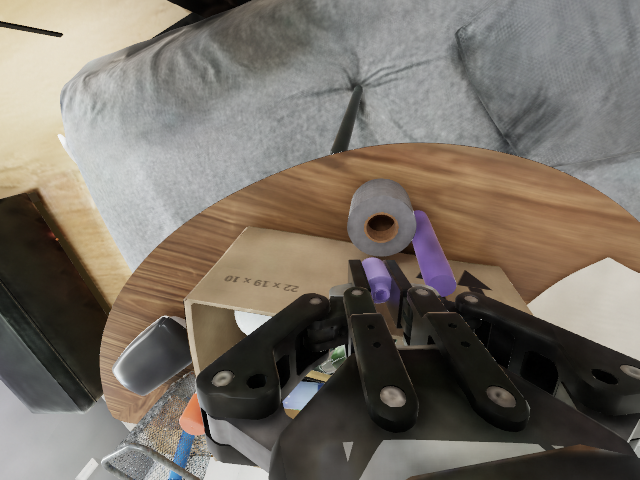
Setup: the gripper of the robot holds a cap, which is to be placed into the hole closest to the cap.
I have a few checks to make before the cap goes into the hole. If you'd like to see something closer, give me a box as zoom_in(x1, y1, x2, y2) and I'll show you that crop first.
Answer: zoom_in(310, 210, 440, 340)
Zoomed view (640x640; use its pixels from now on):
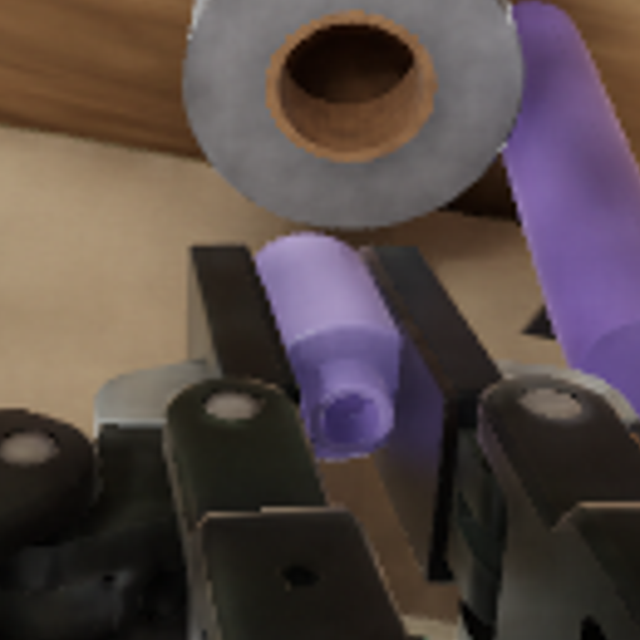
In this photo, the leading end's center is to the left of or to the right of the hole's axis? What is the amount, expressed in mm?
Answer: Left, 6.6 mm
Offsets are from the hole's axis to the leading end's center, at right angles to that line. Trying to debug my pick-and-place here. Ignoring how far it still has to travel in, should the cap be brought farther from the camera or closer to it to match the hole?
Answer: Closer
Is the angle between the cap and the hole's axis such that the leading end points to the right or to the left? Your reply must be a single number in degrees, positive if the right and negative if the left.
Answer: -10.5
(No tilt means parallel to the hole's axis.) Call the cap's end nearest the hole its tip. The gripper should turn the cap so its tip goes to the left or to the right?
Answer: So the tip goes to the right.
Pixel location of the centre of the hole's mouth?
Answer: [349, 88]
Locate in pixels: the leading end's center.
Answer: [302, 288]
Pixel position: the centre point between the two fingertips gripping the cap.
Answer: [297, 322]
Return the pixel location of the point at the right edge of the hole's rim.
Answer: [424, 86]
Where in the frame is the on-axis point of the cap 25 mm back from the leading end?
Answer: [345, 417]
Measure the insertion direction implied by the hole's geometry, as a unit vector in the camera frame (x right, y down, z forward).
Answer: [0.16, -0.47, 0.87]
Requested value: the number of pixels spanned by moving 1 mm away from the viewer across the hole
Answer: 6.2
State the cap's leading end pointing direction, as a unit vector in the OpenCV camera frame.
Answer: [-0.02, -0.44, 0.90]
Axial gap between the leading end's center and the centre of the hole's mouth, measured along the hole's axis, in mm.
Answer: 45.6 mm
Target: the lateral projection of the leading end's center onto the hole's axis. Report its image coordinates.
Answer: [358, 259]
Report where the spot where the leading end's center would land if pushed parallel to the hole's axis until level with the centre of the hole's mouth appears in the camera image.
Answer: [304, 115]
